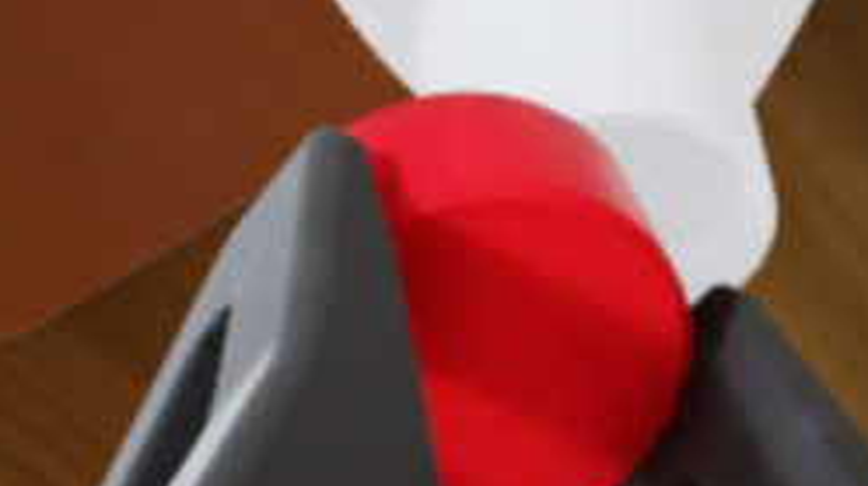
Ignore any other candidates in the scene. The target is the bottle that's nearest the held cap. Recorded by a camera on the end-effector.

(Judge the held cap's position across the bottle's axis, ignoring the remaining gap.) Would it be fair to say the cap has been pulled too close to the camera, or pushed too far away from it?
pulled

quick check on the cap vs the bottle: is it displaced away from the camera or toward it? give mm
toward the camera, 3.7 mm

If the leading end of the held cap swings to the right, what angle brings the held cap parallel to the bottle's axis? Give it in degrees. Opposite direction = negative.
8.8

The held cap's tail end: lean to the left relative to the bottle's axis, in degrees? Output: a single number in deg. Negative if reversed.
-8.8

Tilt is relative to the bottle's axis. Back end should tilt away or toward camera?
away

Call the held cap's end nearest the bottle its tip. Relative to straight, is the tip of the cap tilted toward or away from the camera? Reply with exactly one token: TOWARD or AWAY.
AWAY
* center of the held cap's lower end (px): [452, 271]
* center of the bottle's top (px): [625, 228]
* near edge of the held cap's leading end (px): [422, 93]
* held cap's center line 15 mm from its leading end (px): [486, 375]
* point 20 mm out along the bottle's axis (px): [654, 408]
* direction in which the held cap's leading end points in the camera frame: [-0.14, -0.44, 0.89]
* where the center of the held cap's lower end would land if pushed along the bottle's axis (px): [449, 211]
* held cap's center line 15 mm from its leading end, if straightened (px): [458, 413]
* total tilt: 15.0 degrees
